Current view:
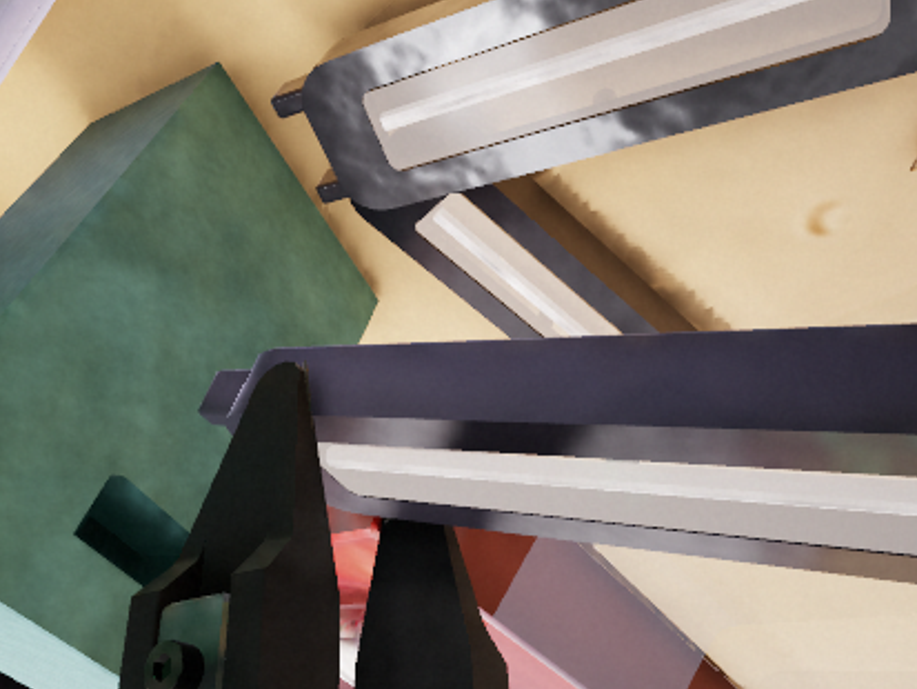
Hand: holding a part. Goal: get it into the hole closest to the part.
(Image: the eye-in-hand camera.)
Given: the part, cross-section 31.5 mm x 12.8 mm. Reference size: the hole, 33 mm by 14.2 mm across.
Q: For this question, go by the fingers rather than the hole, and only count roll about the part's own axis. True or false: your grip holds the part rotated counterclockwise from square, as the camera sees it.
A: False

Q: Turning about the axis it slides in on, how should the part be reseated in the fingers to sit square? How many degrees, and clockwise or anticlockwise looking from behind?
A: 8 degrees anticlockwise

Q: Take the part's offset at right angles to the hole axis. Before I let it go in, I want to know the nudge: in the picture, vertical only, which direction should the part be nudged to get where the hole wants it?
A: Down

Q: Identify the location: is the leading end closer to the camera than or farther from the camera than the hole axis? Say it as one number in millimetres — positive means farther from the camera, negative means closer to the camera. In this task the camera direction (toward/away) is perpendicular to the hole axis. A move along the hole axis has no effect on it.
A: -3.1

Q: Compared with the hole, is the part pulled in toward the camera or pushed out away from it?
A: Pulled in

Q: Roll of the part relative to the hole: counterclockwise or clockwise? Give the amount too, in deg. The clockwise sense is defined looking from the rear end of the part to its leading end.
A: Counterclockwise, 7 degrees

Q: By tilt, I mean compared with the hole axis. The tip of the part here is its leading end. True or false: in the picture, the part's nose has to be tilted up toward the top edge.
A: False

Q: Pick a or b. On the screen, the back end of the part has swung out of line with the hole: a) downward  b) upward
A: a

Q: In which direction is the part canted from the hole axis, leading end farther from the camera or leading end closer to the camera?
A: Farther

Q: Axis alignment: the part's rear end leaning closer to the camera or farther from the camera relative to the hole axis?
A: Closer

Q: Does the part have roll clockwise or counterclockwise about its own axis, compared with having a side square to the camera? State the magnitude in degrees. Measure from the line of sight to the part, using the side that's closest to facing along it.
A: Clockwise, 30 degrees
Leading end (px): (252, 429)
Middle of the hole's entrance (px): (155, 549)
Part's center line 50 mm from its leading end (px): (516, 442)
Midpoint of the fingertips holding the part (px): (360, 411)

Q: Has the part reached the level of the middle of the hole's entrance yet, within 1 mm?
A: No
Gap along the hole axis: 29.6 mm
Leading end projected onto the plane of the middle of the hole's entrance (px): (140, 441)
